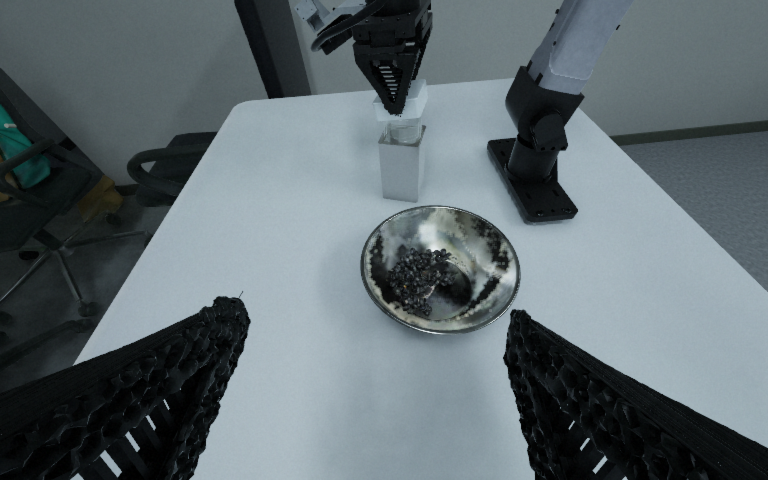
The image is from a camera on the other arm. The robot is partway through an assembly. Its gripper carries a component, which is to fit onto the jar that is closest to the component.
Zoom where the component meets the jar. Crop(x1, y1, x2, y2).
crop(350, 60, 450, 160)
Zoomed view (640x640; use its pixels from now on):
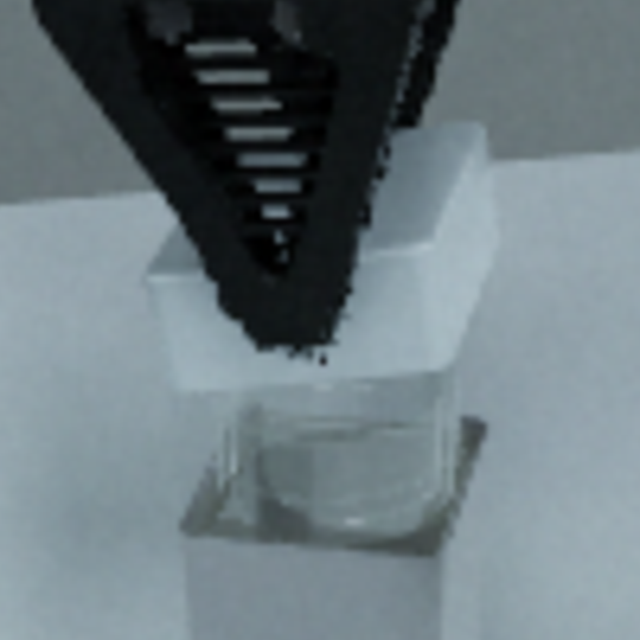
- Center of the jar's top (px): (335, 385)
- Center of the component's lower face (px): (337, 315)
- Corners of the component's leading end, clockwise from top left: (240, 266), (501, 237), (449, 371), (165, 396)
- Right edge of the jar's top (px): (458, 379)
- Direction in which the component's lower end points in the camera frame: [0.22, 0.67, 0.71]
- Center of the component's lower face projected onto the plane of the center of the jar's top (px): (338, 377)
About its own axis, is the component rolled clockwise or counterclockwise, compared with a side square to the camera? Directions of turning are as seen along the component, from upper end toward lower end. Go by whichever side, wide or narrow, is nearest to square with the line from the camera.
Clockwise
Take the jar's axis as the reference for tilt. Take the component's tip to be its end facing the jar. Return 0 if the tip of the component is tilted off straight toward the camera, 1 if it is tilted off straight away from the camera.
0
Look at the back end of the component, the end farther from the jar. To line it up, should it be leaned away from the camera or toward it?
Toward it
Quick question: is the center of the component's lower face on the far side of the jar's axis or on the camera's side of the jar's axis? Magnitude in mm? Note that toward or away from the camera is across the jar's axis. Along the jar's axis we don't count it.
Unclear from this view: somewhere between 5.0 mm to the camera's side and 7.0 mm to the far side. I'd look again from closer, or from another side.
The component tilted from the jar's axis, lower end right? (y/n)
Yes
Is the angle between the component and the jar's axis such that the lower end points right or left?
Right
